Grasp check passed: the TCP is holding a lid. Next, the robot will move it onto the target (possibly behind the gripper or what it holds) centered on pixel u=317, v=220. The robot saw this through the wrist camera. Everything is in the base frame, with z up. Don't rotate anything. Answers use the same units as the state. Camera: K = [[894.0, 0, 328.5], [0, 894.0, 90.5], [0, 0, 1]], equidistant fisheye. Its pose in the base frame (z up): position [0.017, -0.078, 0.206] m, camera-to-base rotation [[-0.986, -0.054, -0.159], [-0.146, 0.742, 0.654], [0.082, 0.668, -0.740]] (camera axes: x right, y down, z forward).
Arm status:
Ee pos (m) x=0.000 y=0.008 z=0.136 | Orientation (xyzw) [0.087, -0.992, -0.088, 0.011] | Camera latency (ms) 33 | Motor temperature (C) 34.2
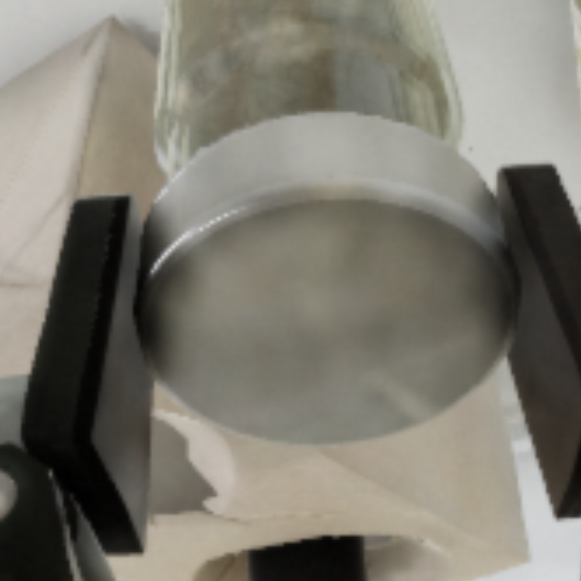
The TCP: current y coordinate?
0.008
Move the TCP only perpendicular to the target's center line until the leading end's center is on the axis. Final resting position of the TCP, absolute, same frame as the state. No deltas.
x=0.000 y=0.008 z=0.136
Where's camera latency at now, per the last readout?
33 ms
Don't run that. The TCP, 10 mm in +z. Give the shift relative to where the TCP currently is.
x=0.000 y=0.000 z=0.010
